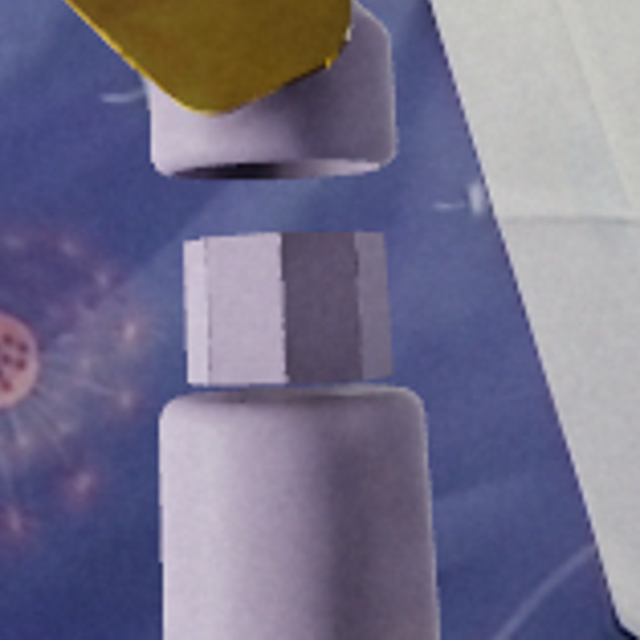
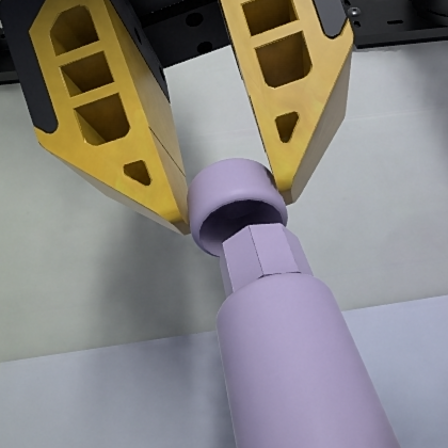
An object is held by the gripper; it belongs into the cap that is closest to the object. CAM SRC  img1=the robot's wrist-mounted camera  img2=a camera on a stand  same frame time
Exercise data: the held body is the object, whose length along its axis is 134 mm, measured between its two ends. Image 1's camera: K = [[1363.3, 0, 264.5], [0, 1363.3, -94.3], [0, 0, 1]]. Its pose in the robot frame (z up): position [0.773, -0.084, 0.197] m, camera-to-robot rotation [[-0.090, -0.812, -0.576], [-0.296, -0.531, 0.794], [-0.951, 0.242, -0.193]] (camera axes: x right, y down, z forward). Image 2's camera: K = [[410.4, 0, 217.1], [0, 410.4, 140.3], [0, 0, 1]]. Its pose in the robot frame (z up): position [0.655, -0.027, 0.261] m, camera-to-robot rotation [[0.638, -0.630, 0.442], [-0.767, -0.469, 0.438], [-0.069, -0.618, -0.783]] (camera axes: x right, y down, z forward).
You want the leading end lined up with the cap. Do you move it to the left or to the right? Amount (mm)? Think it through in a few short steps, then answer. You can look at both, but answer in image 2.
Leading end at [258, 250], cap at [241, 230]
Gap along the axis ≈ 5.9 mm
Pushed straight in, it lands at [252, 228]
Its miss has a component of 10.9 px to the right
Scale that way ≈ 4.64 px/mm
Offset = 10.9 / 4.64 = 2.3 mm
So: 2.3 mm left
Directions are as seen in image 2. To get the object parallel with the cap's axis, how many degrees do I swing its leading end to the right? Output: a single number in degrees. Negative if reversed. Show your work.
Leading end at [258, 250]
30 mm back along its center line: [308, 413]
If it were straight, that would be at [305, 414]
The difference has a component of 3.2 px to the right
At about 6.83 px/mm, that's 3.2 / 6.83 = 0.5 mm
Its tail end leans asin(0.5 / 30) = 1° that way, so its leading end points to the left
So: +1
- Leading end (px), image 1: [284, 238]
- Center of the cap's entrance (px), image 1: [275, 170]
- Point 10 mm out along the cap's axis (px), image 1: [280, 289]
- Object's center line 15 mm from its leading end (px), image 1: [292, 427]
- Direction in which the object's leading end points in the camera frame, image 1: [-0.04, -0.96, 0.29]
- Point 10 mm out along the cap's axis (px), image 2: [251, 269]
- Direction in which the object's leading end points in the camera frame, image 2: [-0.17, -0.58, 0.79]
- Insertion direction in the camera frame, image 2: [-0.15, -0.59, 0.79]
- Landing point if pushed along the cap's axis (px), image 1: [281, 167]
